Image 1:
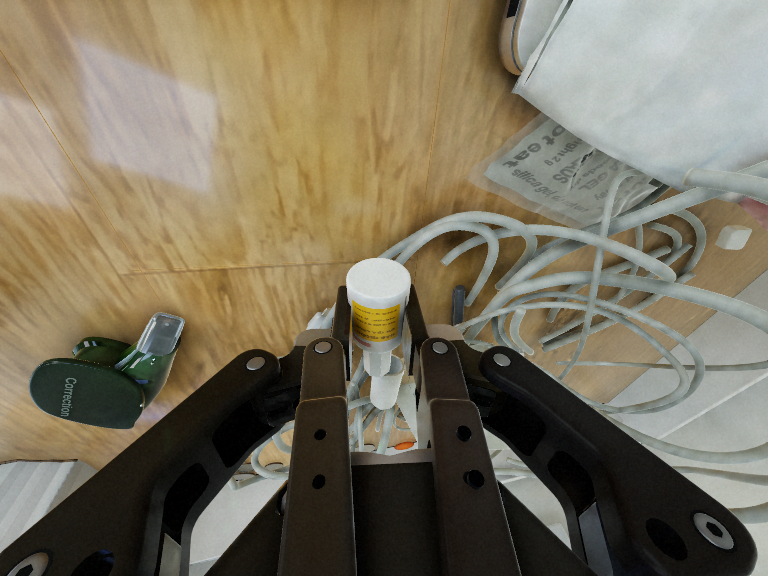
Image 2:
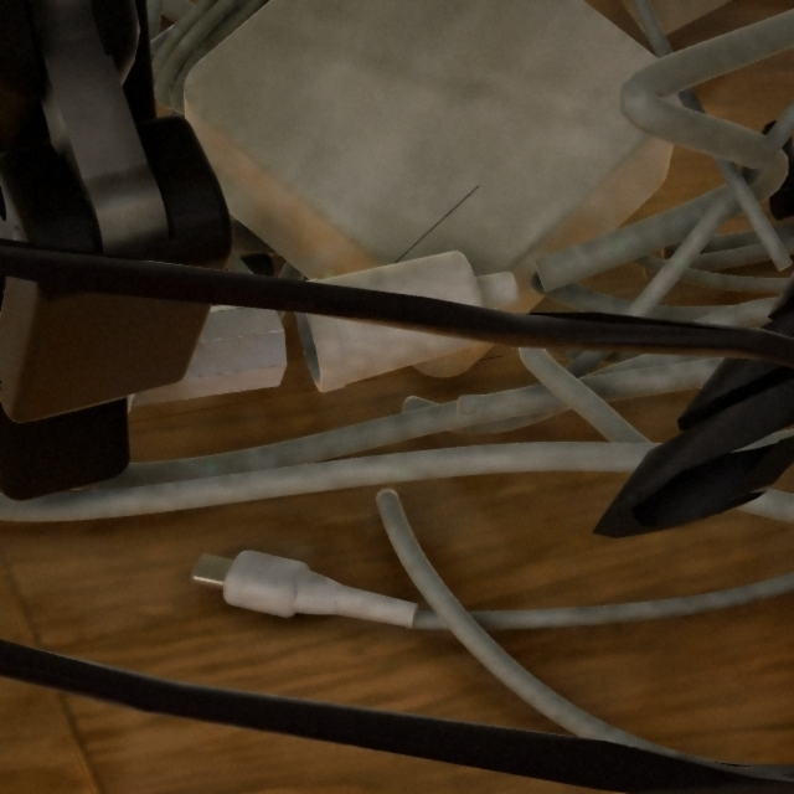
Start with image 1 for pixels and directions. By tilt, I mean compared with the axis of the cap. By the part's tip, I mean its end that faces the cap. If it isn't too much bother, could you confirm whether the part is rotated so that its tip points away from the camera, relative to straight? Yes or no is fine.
Yes

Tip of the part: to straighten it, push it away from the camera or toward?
Toward

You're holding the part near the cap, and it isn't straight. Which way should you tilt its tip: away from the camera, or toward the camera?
toward

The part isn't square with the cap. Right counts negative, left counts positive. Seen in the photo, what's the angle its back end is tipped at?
3°

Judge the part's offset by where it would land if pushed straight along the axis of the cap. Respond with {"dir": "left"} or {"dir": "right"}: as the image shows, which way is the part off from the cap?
{"dir": "left"}

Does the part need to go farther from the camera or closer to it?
Farther from the camera, by 11 mm.

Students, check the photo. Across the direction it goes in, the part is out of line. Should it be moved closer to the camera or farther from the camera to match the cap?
Farther
